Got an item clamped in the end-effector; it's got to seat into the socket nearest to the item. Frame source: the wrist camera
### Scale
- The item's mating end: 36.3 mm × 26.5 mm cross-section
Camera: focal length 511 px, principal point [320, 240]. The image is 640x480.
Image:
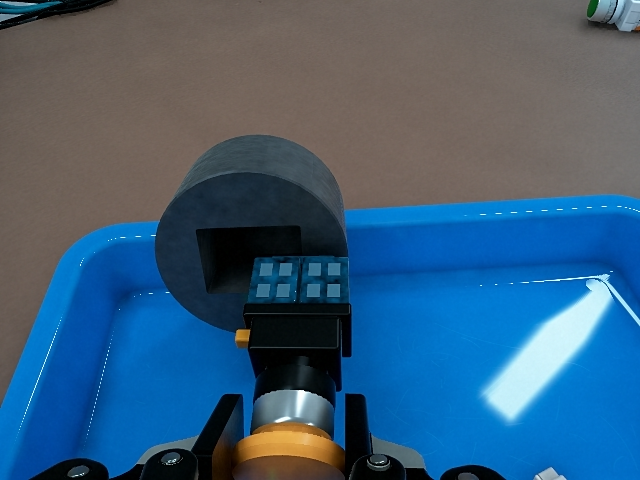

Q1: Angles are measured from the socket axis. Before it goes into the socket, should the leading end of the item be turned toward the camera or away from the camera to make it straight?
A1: away

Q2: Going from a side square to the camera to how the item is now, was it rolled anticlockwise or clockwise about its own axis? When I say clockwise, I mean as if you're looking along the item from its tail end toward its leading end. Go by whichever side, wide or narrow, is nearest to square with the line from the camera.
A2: anticlockwise
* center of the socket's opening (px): [251, 260]
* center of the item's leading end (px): [304, 269]
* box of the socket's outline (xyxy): [195, 225, 304, 293]
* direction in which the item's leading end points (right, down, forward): [0.04, -0.72, 0.69]
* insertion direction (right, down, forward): [0.00, -0.49, 0.87]
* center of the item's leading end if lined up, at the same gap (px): [250, 265]
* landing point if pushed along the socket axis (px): [304, 264]
